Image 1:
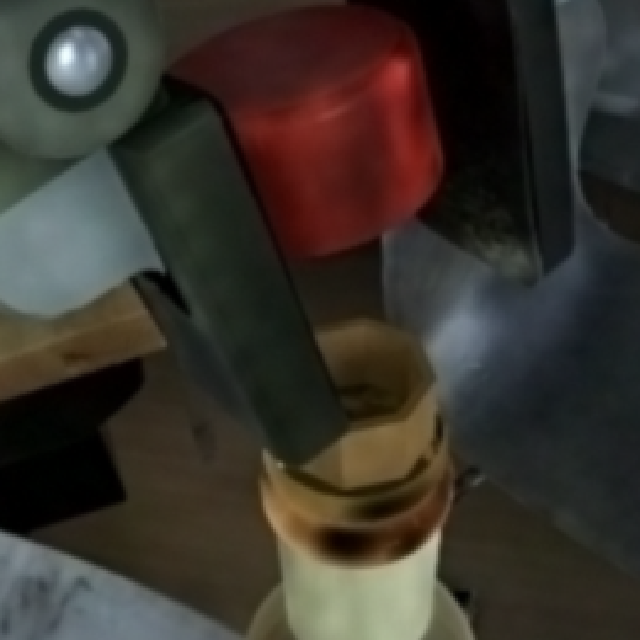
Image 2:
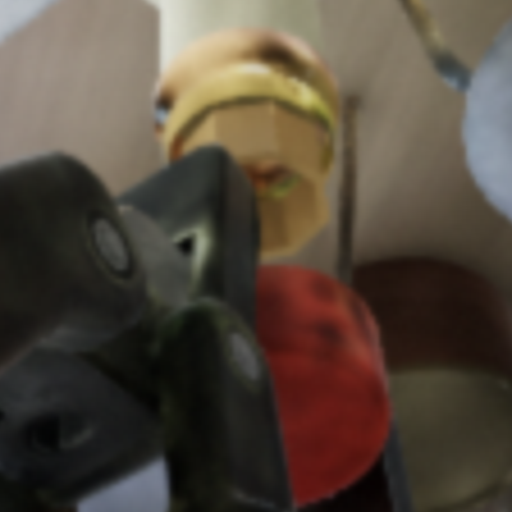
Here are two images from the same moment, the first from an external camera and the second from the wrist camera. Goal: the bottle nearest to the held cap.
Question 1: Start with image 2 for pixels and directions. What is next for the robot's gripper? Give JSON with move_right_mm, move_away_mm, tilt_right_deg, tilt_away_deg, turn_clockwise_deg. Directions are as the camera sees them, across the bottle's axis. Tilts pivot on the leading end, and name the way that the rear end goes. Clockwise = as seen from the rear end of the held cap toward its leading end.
{"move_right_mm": 0.2, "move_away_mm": 2.2, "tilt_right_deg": 0, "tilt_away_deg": 9, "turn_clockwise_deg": 0}
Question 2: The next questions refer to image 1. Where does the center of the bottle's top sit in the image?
[353, 371]
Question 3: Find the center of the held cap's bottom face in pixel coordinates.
[317, 180]
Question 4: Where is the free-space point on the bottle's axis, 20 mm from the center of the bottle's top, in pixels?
[343, 231]
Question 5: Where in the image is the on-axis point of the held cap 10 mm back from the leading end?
[289, 91]
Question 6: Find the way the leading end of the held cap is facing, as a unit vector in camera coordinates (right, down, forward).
[0.32, 0.64, 0.71]
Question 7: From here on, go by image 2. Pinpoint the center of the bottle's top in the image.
[257, 208]
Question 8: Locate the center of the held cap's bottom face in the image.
[269, 351]
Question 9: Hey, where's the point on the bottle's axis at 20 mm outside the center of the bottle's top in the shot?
[268, 321]
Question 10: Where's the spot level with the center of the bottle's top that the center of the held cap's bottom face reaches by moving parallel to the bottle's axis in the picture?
[254, 196]
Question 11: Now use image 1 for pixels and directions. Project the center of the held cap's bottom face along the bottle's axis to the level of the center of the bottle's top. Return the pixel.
[335, 375]
